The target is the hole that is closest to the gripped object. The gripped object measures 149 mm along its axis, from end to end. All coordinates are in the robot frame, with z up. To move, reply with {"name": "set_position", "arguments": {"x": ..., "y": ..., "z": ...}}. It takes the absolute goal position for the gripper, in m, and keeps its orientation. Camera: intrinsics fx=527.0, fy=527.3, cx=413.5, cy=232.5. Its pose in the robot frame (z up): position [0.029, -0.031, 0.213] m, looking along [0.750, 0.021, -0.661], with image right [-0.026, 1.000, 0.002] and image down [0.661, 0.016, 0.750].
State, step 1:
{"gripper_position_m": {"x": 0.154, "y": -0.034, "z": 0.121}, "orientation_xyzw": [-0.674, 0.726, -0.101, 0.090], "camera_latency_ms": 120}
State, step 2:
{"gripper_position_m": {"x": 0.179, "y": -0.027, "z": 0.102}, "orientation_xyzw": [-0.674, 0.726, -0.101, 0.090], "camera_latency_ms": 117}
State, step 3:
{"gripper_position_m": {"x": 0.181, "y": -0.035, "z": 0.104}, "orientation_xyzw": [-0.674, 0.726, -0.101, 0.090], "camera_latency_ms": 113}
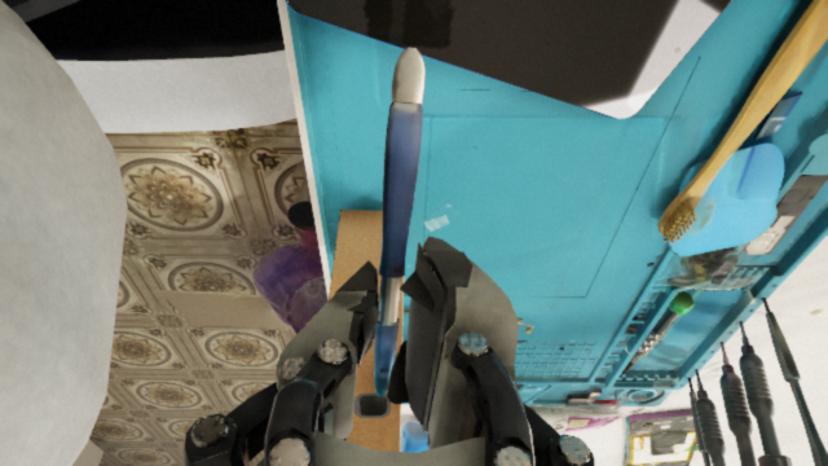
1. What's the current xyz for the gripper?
{"x": 0.181, "y": -0.035, "z": 0.104}

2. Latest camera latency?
113 ms

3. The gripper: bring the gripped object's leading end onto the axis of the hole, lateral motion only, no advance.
{"name": "set_position", "arguments": {"x": 0.181, "y": -0.039, "z": 0.106}}
